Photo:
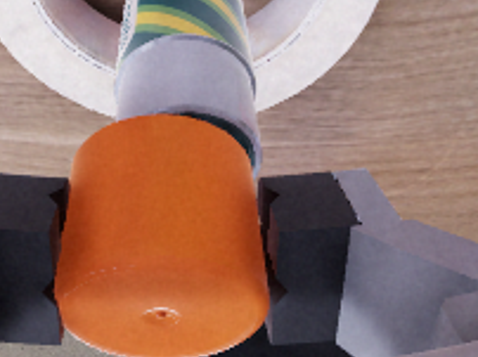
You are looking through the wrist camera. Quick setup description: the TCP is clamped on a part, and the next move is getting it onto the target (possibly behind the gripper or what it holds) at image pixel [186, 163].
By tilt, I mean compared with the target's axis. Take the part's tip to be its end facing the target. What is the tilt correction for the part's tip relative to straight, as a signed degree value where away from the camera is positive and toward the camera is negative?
+2°

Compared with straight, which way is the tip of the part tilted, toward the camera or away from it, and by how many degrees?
Toward the camera, 2°

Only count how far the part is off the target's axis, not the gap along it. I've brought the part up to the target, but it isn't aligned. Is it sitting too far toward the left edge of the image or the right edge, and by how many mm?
The left edge, 4 mm

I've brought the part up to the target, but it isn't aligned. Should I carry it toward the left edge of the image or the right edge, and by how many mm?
The right edge, 4 mm

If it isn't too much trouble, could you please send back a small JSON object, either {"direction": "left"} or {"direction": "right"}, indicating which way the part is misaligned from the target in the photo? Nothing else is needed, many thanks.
{"direction": "left"}

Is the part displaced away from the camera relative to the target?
No

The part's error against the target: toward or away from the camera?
Toward
